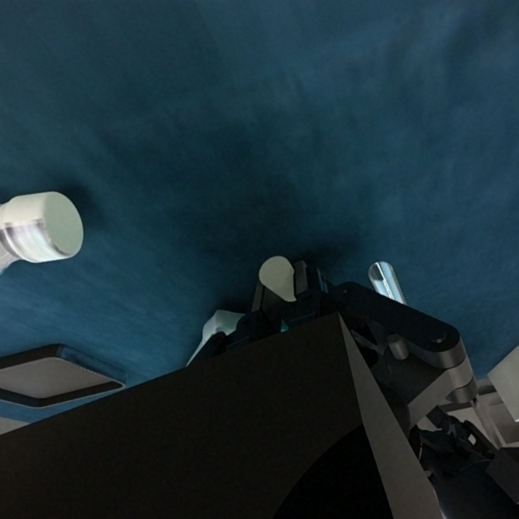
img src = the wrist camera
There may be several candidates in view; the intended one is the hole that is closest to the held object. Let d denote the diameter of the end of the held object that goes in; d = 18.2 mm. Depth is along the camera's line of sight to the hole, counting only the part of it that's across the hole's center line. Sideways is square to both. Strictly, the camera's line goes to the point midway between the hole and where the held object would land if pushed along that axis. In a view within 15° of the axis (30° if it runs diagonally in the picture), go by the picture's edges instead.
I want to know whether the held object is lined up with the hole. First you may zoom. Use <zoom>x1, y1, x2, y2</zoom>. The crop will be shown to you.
<zoom>240, 240, 340, 340</zoom>
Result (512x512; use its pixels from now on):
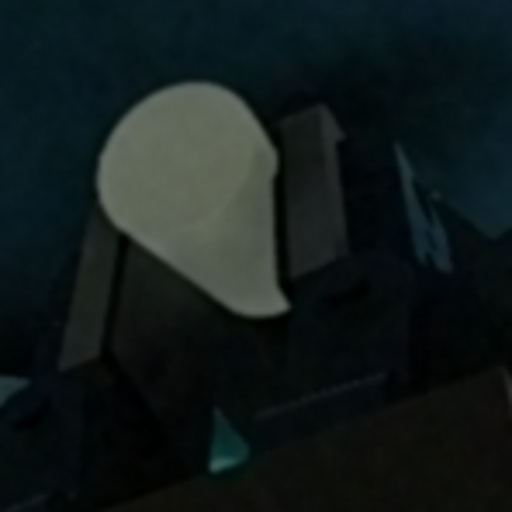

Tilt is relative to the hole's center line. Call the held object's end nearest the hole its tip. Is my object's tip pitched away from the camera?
Yes.

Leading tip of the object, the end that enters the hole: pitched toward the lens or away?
Away
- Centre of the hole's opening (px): [328, 315]
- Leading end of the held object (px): [269, 259]
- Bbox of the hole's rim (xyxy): [255, 244, 404, 389]
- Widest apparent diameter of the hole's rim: 160 px
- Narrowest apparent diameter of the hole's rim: 131 px
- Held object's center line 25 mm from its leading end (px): [182, 166]
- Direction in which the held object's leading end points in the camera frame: [0.47, 0.50, 0.73]

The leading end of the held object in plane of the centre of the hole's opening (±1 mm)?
No
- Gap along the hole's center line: 17 mm
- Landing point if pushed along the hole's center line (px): [323, 319]
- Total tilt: 4.1°
